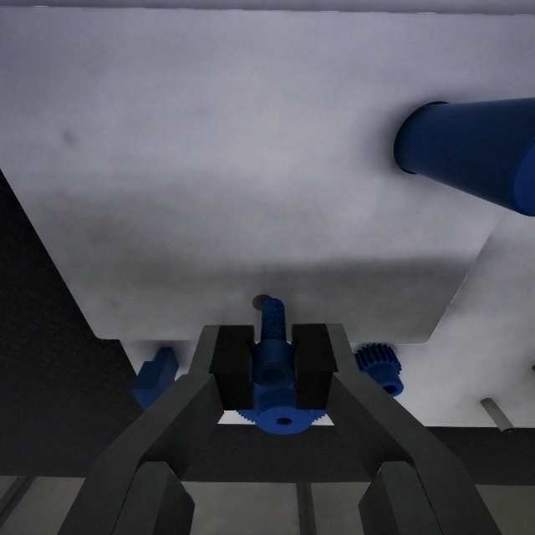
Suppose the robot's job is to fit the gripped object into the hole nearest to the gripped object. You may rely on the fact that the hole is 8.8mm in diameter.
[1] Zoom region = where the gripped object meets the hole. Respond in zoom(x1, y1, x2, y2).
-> zoom(210, 260, 360, 410)
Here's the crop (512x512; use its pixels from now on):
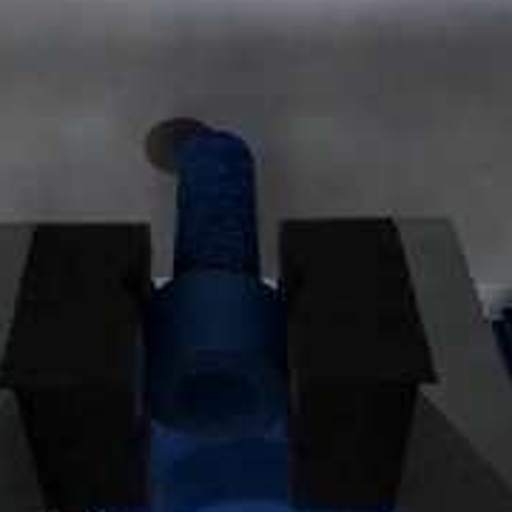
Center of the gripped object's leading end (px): (216, 159)
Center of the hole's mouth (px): (182, 148)
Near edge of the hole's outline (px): (181, 119)
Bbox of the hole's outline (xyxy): [144, 119, 219, 176]
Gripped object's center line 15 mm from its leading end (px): (216, 270)
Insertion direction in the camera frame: [0.01, -0.54, 0.84]
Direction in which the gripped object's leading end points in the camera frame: [0.02, -0.55, 0.83]
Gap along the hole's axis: 6.2 mm
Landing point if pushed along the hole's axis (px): (215, 122)

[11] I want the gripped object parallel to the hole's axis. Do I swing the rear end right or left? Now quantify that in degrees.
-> 1° right

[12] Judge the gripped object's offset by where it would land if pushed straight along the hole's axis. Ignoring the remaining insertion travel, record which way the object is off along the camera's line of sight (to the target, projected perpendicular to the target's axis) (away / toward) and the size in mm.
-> Toward, 4.0 mm

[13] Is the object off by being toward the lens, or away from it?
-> Toward the lens, 4.0 mm.
